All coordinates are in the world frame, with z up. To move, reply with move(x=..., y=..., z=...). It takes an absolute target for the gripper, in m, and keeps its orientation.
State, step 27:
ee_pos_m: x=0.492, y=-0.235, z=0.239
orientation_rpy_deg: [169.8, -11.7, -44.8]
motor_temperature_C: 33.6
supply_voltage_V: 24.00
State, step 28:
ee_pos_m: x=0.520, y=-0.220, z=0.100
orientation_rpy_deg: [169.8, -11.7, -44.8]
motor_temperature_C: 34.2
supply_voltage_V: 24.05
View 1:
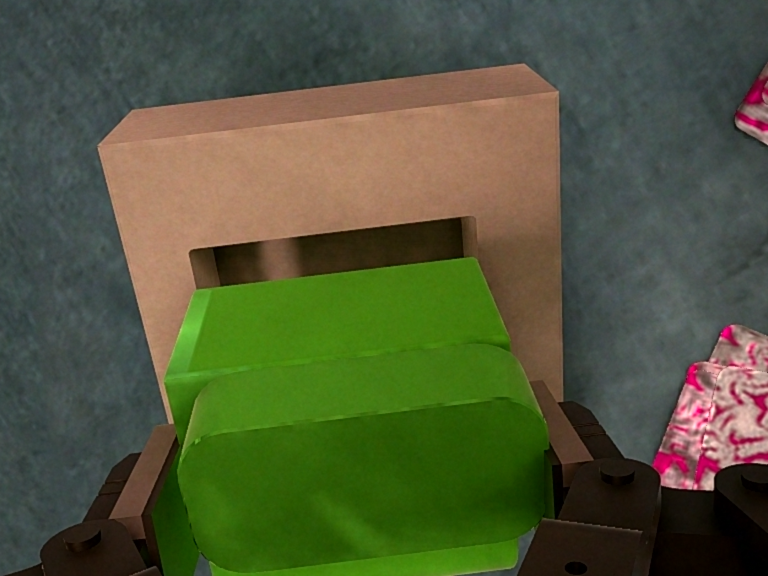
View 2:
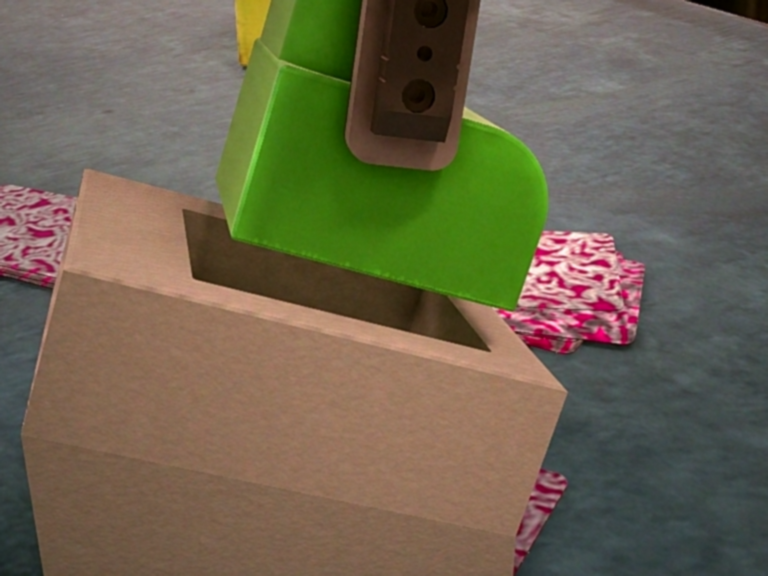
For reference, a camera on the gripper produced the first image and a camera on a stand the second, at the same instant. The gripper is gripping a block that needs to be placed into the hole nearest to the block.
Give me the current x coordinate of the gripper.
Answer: 0.520
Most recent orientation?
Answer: [169.8, -11.7, -44.8]
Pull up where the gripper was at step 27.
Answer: x=0.492, y=-0.235, z=0.239
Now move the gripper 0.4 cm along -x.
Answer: move(x=0.516, y=-0.220, z=0.100)
